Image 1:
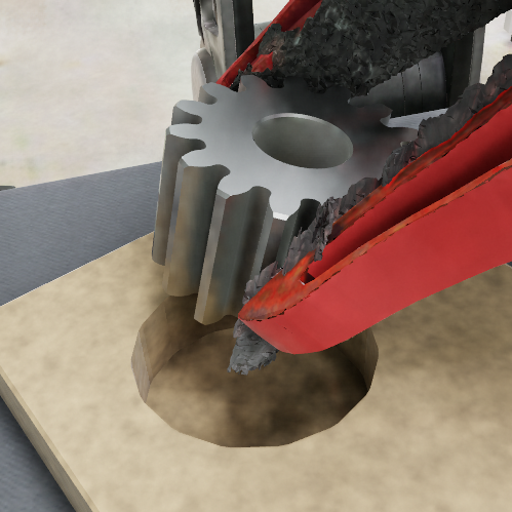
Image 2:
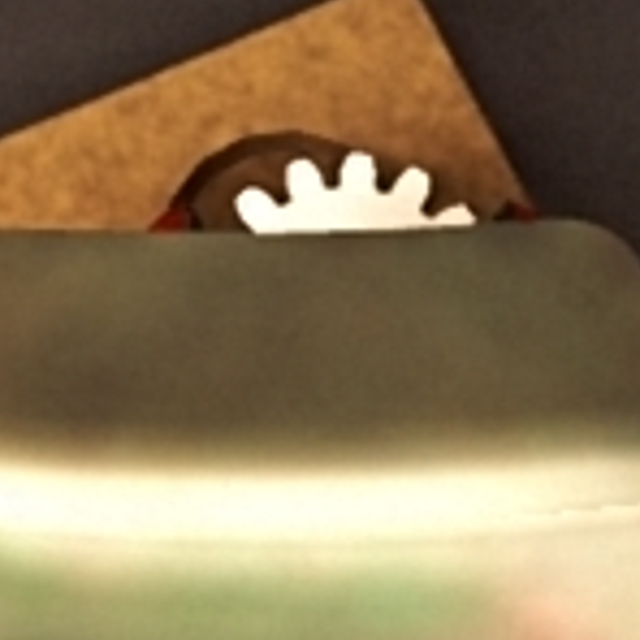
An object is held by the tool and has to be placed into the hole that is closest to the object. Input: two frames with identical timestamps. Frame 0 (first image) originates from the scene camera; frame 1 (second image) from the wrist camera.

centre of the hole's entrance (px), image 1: [251, 348]
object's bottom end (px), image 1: [269, 264]
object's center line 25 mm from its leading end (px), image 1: [302, 140]
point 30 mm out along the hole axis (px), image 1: [242, 208]
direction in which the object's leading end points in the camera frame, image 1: [-0.10, 0.70, 0.71]
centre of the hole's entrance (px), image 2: [285, 252]
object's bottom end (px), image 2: [353, 282]
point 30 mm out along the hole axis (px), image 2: [275, 223]
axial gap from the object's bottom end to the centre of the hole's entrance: 9 mm
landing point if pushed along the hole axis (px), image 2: [352, 287]
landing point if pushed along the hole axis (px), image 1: [271, 300]
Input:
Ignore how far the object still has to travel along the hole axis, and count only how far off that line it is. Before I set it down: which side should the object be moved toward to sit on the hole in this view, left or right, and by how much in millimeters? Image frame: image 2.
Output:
Left, 11 millimeters
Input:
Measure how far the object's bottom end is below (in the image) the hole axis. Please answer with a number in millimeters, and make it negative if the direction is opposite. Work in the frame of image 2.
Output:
+6
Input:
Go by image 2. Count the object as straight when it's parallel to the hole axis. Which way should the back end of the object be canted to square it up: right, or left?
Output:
It should be canted right.
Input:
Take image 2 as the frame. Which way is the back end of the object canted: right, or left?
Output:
It's canted left.
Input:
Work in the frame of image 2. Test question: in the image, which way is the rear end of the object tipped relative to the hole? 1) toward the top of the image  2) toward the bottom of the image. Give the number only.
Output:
2
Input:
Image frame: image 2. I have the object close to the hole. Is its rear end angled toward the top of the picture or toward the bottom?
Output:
Bottom
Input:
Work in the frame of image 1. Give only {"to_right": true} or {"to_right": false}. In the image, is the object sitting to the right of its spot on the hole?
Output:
{"to_right": true}
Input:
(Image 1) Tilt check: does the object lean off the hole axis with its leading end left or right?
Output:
left
